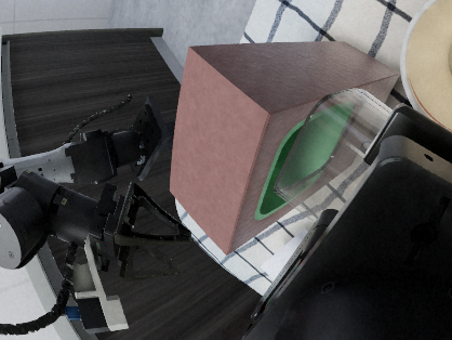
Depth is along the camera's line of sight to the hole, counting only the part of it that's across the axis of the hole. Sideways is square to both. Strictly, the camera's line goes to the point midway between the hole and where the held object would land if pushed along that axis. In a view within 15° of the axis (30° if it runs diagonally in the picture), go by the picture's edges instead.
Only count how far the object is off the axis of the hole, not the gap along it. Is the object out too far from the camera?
No
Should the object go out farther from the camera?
Yes
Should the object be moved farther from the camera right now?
Yes
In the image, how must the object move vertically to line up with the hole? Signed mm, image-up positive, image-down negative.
-15 mm
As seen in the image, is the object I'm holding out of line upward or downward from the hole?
upward
